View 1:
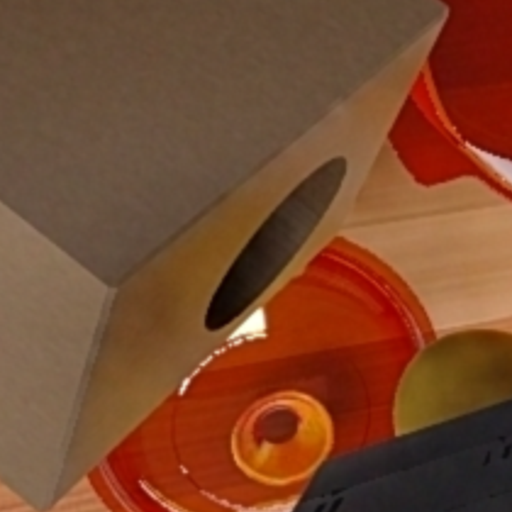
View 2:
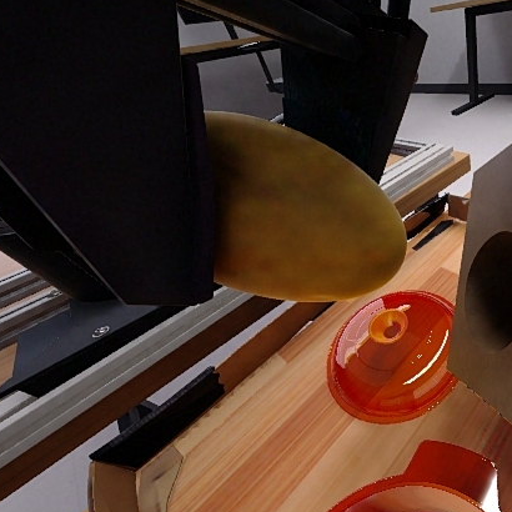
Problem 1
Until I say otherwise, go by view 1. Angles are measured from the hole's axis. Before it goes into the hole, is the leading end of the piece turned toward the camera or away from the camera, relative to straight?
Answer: away
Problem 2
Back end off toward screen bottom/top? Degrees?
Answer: Toward screen bottom, 4.2°
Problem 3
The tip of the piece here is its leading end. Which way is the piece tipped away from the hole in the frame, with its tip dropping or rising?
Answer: rising
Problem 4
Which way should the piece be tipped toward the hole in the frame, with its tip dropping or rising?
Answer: dropping
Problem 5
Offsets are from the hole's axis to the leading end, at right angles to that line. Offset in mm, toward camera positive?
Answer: 4.7 mm
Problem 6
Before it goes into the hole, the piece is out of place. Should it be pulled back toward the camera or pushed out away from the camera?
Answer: Pushed out
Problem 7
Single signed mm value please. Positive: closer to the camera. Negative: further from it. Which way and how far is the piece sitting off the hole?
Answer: 4.7
